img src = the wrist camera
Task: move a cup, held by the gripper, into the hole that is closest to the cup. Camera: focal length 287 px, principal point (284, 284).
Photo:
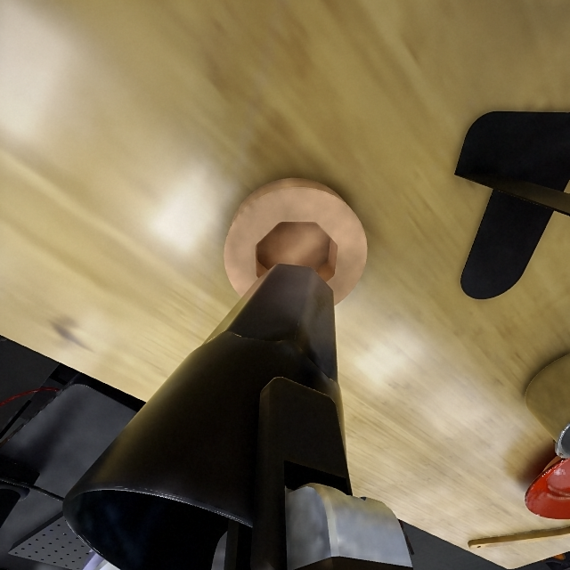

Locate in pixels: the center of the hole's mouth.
(296, 261)
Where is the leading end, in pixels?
(293, 298)
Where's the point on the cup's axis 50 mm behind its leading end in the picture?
(275, 352)
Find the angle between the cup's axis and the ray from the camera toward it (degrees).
34°
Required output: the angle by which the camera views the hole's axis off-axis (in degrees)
26°
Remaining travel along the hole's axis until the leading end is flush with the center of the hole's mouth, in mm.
23.5 mm
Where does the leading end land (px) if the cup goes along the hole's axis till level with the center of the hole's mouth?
(290, 280)
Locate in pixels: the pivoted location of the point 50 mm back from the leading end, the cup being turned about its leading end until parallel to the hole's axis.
(300, 354)
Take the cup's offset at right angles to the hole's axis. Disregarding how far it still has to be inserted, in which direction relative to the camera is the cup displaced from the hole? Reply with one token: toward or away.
away
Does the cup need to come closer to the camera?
Yes.
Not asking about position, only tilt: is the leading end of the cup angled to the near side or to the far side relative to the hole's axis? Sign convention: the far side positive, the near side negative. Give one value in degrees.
3
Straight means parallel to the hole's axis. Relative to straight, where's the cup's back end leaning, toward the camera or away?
It's leaning toward the camera.
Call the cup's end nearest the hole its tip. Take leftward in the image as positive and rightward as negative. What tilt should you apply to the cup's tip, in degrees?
14°
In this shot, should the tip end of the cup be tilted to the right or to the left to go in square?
It should be tilted to the left.
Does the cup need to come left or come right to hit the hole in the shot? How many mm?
Right, 6.1 mm
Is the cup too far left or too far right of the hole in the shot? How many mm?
Left, 6.1 mm
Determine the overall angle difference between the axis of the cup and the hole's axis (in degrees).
15°
